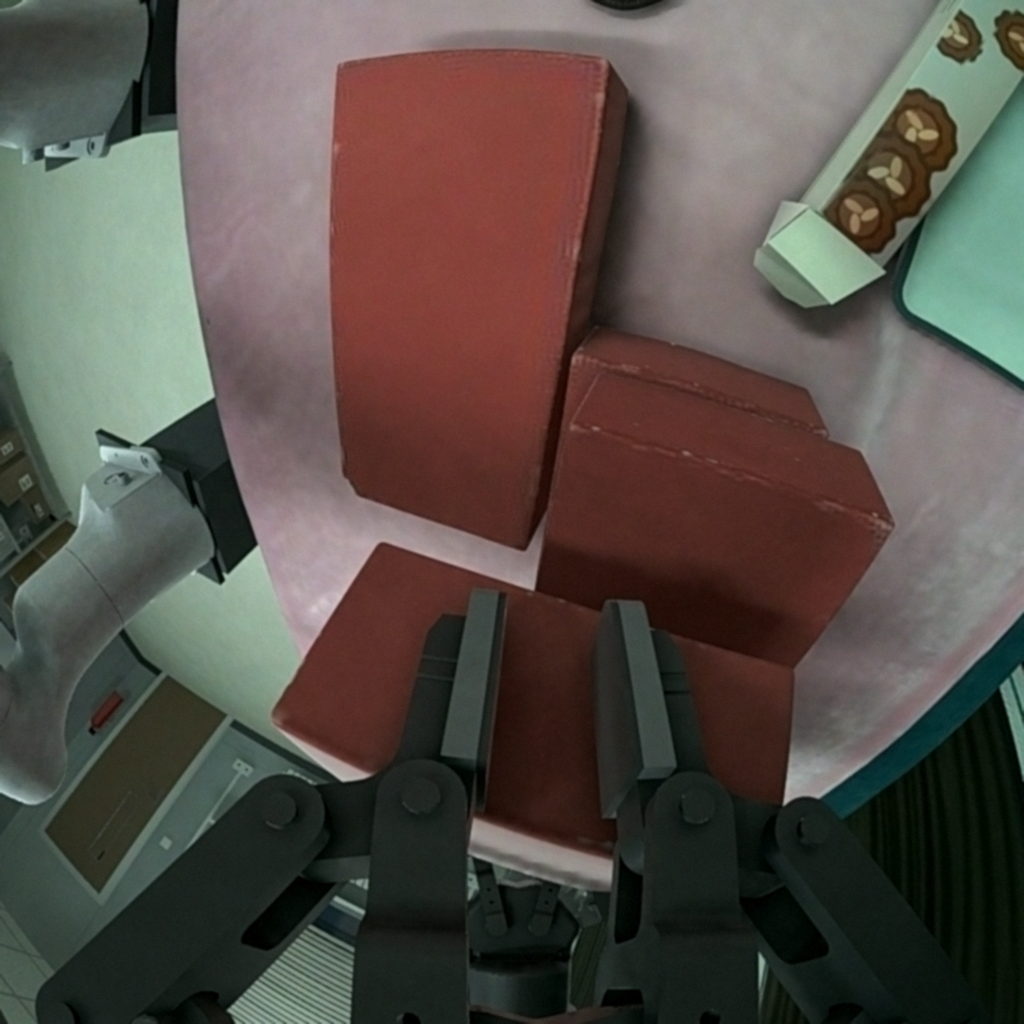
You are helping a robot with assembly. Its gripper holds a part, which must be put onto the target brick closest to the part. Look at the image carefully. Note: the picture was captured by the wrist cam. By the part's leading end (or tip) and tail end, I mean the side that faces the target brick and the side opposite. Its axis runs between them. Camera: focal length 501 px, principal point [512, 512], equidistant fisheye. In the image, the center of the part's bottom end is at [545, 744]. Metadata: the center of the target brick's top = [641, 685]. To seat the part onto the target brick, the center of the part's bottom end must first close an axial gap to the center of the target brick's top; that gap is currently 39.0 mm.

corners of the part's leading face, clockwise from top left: [375, 535], [808, 662], [610, 815], [447, 762]

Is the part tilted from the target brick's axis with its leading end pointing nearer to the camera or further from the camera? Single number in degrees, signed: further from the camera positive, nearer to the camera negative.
-10
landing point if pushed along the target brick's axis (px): [568, 676]
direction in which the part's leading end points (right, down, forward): [0.33, -0.69, 0.64]

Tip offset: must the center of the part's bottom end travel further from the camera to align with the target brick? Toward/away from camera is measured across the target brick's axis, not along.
no
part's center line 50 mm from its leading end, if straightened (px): [506, 845]
